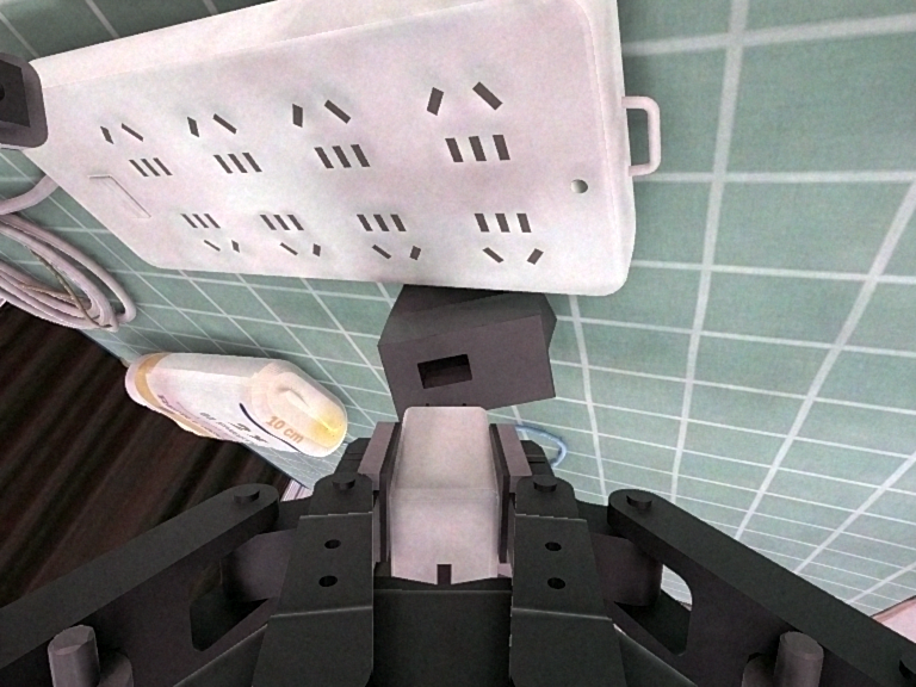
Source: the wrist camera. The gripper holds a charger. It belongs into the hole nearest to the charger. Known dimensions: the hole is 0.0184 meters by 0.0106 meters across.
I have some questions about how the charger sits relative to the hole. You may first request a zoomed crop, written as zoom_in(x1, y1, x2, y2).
zoom_in(360, 320, 560, 520)
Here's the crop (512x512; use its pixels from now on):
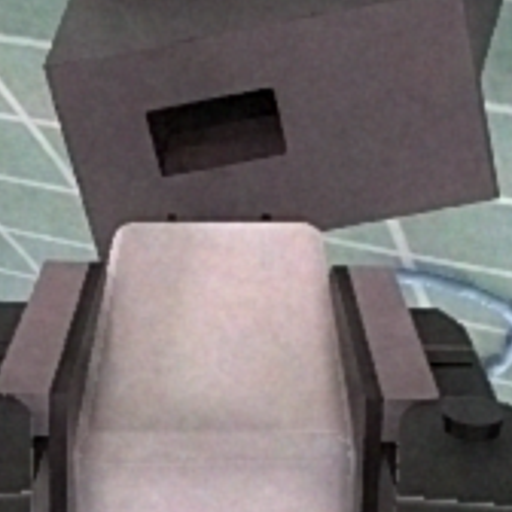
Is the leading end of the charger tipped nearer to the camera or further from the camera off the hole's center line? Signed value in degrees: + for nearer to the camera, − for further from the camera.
-5
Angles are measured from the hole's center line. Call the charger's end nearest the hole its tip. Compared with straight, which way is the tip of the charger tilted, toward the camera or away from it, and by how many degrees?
Away from the camera, 5°
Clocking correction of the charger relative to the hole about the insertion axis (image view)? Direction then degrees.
CCW 13 deg
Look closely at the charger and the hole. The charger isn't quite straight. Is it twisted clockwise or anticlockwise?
clockwise
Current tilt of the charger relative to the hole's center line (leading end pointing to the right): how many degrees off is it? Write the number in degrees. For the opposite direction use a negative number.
-1
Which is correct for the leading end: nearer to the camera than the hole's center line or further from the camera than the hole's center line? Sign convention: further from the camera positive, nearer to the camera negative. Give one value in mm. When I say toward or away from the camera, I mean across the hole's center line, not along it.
10
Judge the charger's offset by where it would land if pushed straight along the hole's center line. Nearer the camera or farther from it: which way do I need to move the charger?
Nearer the camera.
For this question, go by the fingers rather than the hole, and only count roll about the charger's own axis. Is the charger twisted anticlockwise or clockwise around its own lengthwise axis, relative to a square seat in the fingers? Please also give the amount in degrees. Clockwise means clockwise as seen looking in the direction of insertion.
Anticlockwise, 1°
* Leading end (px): (218, 234)
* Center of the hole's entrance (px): (216, 132)
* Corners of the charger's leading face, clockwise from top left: (166, 212), (271, 212), (271, 255), (166, 256)
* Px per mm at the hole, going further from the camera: 6.5
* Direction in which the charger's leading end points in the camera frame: [-0.02, -0.29, 0.96]
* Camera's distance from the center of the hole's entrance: 19.3 cm
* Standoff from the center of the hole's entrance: 11 mm
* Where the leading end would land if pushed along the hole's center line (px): (220, 197)
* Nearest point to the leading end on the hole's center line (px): (214, 167)
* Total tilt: 5°
